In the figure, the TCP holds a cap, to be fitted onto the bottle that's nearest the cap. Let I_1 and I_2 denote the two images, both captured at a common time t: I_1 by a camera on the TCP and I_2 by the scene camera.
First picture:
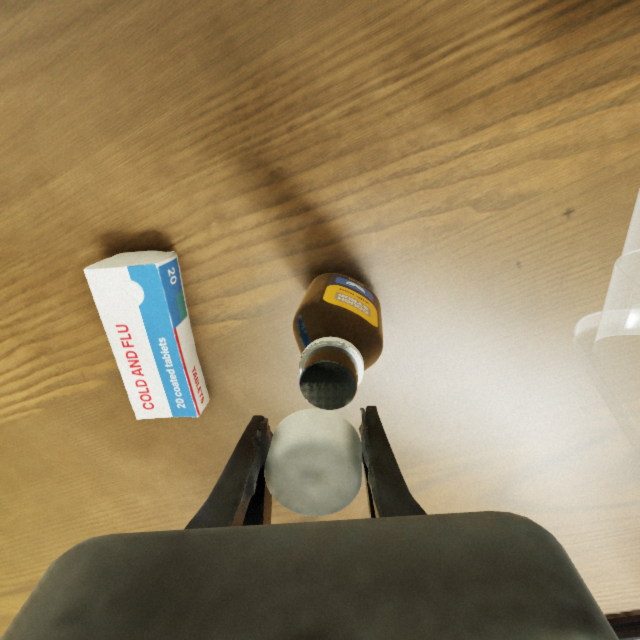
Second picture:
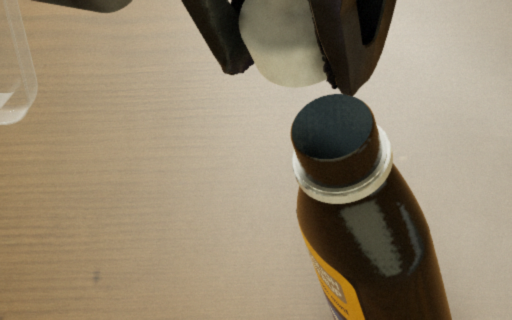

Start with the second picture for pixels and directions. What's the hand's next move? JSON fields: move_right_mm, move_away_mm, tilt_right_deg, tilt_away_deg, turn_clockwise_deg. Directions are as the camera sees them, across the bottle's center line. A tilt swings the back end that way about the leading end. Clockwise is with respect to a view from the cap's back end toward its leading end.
{"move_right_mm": -0.1, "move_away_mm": -0.3, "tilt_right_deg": 6, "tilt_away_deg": 1, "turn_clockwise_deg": 0}

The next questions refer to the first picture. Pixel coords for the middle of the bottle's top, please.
[327, 386]

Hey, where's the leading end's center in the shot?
[316, 447]

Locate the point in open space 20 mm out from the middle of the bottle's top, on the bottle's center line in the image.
[322, 415]

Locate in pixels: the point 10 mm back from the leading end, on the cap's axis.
[313, 467]

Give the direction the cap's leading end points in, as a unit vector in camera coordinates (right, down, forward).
[0.07, -0.31, 0.95]

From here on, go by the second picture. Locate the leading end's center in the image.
[306, 42]

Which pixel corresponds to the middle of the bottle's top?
[332, 126]

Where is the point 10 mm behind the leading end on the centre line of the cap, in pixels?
[295, 21]

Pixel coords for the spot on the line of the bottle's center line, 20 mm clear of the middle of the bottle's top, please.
[318, 83]

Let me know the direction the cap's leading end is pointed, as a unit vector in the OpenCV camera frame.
[0.31, 0.54, 0.78]

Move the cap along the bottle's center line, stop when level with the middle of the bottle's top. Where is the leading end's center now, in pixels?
[332, 125]

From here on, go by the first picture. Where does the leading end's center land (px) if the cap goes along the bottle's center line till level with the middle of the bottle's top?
[328, 387]

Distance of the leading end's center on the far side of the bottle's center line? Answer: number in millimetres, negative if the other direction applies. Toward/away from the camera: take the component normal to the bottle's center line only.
0

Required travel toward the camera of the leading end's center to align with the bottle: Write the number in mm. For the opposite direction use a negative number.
0

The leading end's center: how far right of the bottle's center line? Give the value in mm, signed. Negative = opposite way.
0
